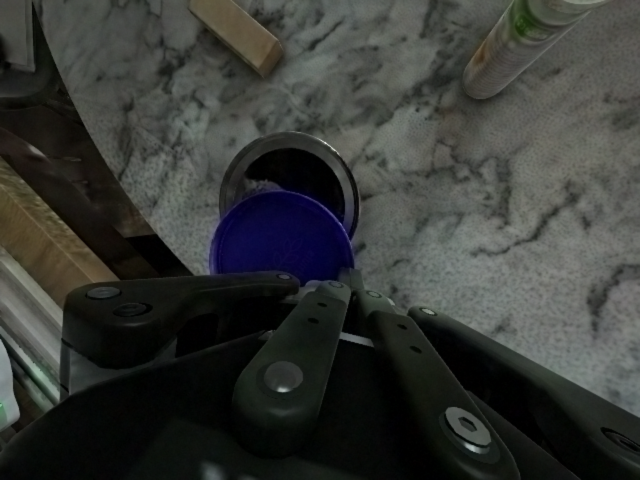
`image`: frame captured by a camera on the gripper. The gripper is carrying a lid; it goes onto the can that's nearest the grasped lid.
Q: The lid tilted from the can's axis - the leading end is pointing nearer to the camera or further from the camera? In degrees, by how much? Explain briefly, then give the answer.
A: Leading end at (282, 265)
10 mm back along its center line: (276, 269)
If it were straight, that would be at (276, 269)
The difference has a component of 0.1 px further from the camera
At about 1.67 px/mm, that's 0.1 / 1.67 = 0.1 mm
Its back end leans asin(0.1 / 10) = 1° that way, so its leading end points nearer to the camera
Final answer: Nearer, 1°

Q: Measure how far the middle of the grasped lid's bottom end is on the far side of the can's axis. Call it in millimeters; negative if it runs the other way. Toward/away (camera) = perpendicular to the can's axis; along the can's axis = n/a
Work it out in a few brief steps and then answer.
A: Leading end at (282, 265), can at (285, 208)
Gap along the axis ≈ 1.7 mm
Pushed straight on, it lands at (283, 264)
Its miss has a component of 21.4 px further from the camera
Scale that way ≈ 1.59 px/mm
Offset = 21.4 / 1.59 = 13.5 mm
Final answer: +13.5

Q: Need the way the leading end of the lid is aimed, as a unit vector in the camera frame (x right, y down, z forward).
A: [0.20, -0.11, 0.97]
